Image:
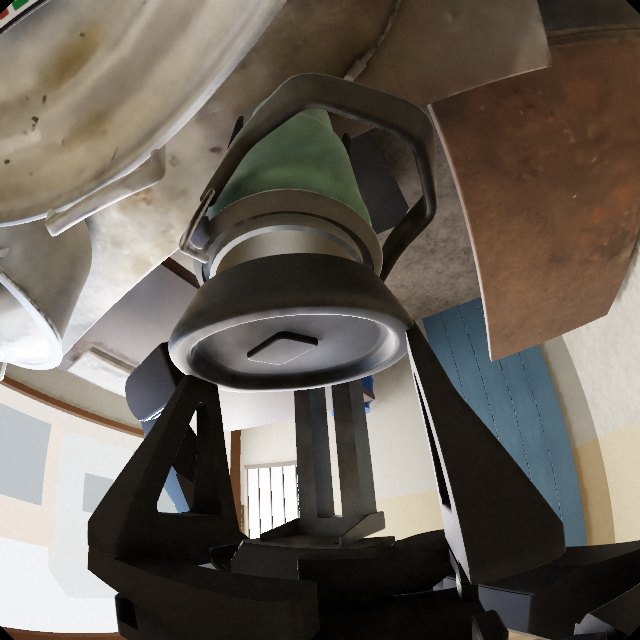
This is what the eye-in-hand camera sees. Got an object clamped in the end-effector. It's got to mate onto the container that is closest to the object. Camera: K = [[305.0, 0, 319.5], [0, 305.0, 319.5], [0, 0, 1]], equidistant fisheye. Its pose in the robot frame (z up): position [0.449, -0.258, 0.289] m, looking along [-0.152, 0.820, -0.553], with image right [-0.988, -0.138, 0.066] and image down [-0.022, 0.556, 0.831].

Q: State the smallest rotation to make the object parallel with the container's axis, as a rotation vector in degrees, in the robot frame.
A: [7, 4, 0]
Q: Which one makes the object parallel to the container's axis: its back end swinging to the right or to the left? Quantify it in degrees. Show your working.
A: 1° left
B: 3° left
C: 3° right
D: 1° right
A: Leading end at (287, 315)
10 mm back along its center line: (288, 340)
If it were straight, that would be at (287, 338)
The difference has a component of 1.6 px to the right
At about 2.73 px/mm, that's 1.6 / 2.73 = 0.6 mm
Its back end leans asin(0.6 / 10) = 3° that way, so its leading end points to the left
Final answer: B
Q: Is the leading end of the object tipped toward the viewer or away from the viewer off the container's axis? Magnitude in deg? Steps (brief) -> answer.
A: Leading end at (287, 315)
10 mm back along its center line: (288, 340)
If it were straight, that would be at (287, 338)
The difference has a component of 1.8 px away from the viewer
At about 1.37 px/mm, that's 1.8 / 1.37 = 1.3 mm
Its back end leans asin(1.3 / 10) = 7° that way, so its leading end points toward the viewer
Final answer: toward, 7°
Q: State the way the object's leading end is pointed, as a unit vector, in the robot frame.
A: [0.07, -0.13, -0.99]
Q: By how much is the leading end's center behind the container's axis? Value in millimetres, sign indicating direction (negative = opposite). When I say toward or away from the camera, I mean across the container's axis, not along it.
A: -7.0
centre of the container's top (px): (287, 287)
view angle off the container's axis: 50°
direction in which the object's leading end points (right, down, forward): [-0.11, -0.89, 0.43]
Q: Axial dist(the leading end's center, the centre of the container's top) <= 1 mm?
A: no
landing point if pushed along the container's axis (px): (287, 276)
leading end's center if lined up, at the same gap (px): (288, 325)
